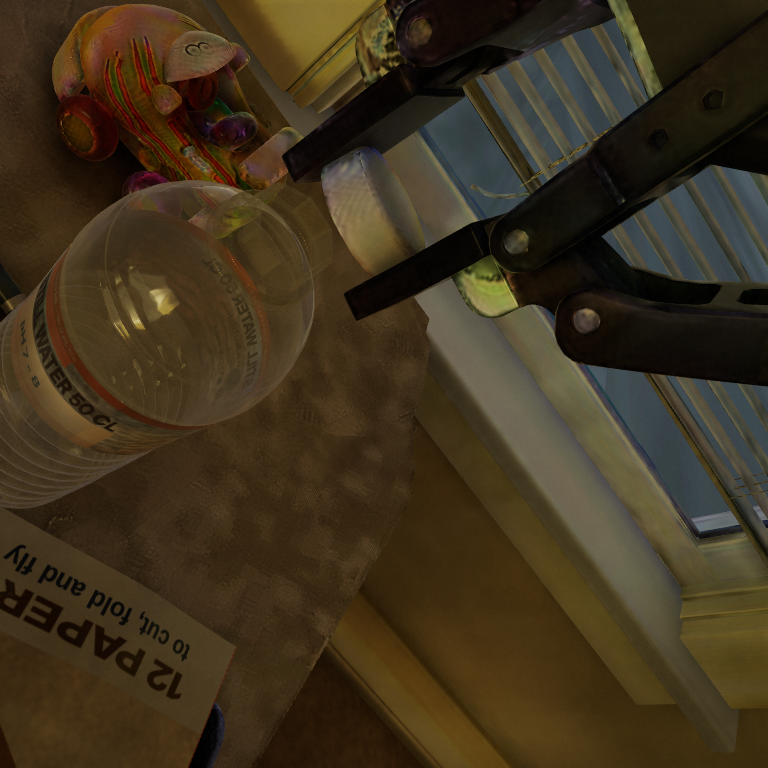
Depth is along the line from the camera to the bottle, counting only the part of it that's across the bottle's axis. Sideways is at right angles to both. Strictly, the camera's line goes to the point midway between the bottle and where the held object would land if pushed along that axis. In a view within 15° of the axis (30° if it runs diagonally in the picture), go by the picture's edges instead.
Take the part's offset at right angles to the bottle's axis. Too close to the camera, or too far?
Too far.

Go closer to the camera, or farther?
Closer.

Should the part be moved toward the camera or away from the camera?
toward the camera

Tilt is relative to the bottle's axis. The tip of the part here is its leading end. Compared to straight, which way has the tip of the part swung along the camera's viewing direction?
Toward the camera

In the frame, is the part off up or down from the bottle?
down
